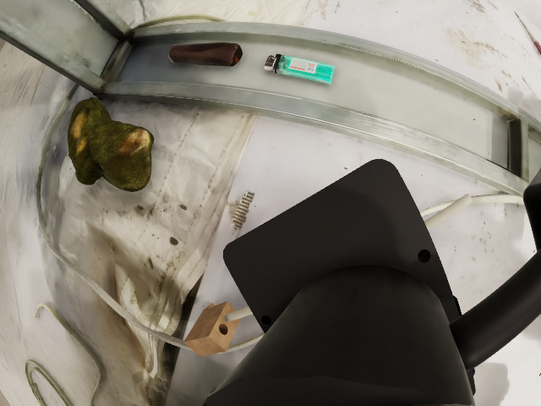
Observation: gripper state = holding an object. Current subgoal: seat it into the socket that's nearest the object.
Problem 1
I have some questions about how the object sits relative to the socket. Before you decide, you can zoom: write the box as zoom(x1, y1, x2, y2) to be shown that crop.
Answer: zoom(170, 260, 270, 360)
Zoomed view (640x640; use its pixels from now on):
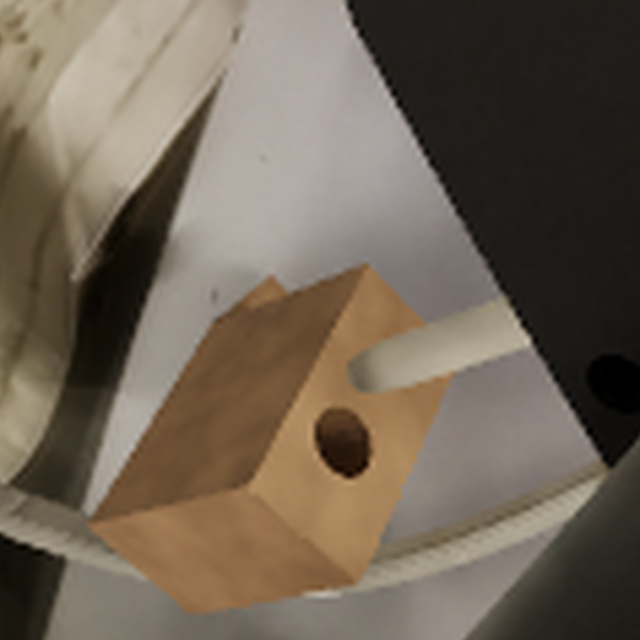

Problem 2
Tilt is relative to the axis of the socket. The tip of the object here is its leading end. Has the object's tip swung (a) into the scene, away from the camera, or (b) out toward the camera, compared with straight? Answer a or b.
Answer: b

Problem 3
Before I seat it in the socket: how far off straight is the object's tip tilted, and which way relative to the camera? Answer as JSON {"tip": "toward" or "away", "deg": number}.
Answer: {"tip": "toward", "deg": 5}

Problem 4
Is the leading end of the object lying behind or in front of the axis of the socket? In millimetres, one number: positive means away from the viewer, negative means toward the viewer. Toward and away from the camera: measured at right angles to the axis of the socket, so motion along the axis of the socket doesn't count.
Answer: +5.4

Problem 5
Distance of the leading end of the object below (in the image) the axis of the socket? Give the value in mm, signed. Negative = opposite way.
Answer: -8.3

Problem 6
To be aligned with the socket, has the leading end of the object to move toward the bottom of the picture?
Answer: Yes

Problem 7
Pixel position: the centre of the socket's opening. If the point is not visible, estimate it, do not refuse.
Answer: (343, 442)

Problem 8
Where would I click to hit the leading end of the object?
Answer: (353, 377)

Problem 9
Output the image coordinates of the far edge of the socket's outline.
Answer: (369, 433)

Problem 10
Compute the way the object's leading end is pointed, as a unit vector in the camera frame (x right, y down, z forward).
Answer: [-0.82, 0.49, 0.31]

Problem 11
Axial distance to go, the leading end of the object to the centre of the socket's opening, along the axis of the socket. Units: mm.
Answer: 0.9 mm

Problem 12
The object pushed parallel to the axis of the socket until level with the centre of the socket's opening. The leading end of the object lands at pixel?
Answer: (349, 378)

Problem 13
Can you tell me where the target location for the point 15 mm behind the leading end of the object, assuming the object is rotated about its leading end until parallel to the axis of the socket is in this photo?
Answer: (429, 351)
